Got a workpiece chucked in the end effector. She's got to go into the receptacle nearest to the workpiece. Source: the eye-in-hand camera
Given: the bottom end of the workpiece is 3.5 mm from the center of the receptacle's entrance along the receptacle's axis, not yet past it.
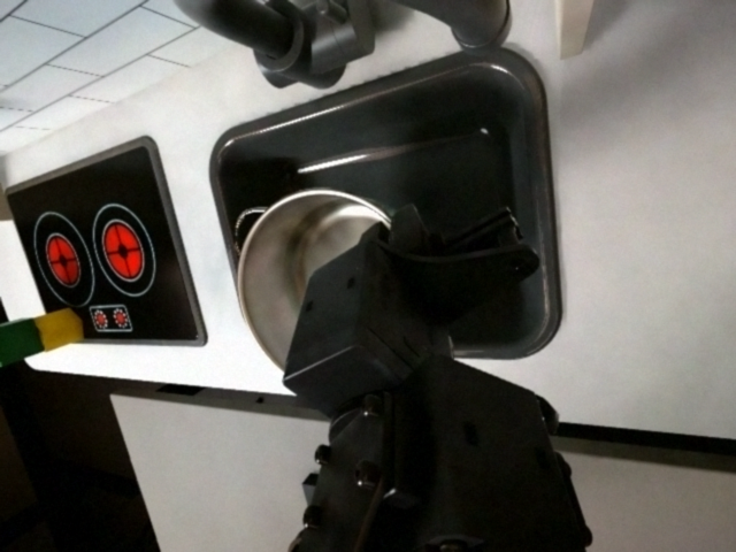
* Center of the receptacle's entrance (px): (354, 234)
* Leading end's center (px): (360, 278)
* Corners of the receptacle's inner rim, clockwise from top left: (207, 147), (525, 48), (549, 350), (254, 343)
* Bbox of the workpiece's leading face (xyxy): [300, 207, 429, 343]
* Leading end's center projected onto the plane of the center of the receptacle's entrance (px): (363, 277)

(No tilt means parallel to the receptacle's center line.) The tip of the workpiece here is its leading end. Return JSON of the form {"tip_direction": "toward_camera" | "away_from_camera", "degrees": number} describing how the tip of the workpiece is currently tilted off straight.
{"tip_direction": "away_from_camera", "degrees": 4}

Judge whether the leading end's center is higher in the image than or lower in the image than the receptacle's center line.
Lower

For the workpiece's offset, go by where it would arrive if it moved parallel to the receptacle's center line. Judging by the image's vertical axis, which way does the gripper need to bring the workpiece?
Up
